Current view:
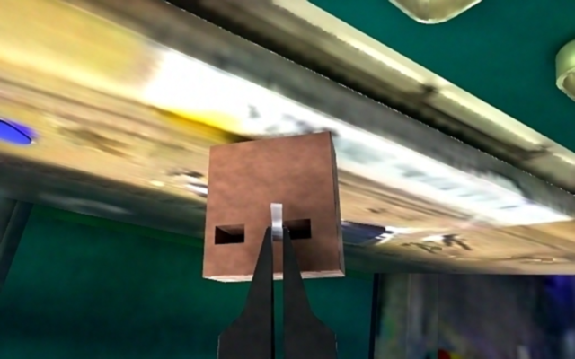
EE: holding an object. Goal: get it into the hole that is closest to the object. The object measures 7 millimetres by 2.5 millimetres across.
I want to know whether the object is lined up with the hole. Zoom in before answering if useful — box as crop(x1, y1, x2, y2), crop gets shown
crop(230, 170, 340, 280)
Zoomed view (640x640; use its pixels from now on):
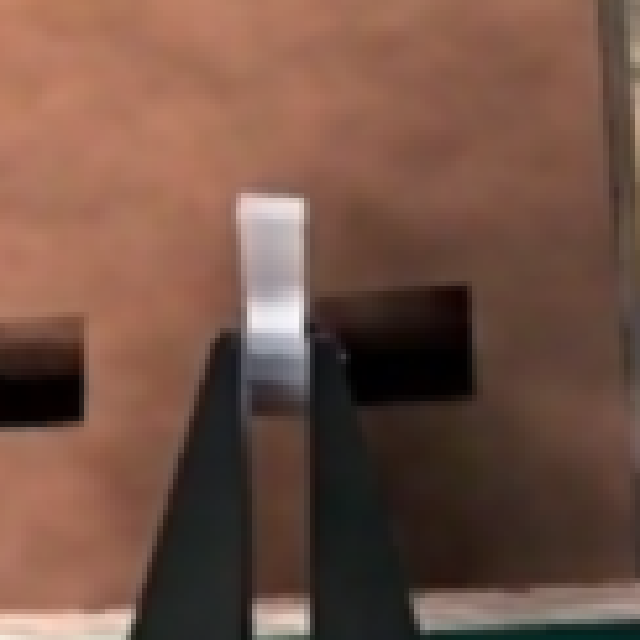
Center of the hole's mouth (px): (378, 346)
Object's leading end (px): (279, 396)
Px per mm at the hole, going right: 16.5
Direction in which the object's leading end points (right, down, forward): [-0.01, 0.43, 0.90]
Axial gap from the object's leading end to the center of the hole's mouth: 4.4 mm
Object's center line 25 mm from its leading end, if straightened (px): (147, 295)
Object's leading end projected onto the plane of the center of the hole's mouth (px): (297, 410)
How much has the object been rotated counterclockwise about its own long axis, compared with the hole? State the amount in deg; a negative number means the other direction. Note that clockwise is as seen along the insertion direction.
-4.5
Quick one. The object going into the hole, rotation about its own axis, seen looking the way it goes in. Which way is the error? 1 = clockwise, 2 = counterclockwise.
1
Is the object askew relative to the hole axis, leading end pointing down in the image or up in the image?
Down
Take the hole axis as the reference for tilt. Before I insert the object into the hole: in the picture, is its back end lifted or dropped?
Lifted
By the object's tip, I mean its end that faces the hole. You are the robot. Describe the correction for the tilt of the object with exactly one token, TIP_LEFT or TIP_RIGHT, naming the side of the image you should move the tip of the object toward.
TIP_RIGHT
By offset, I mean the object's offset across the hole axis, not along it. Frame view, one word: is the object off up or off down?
down
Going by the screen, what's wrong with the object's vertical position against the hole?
It's low
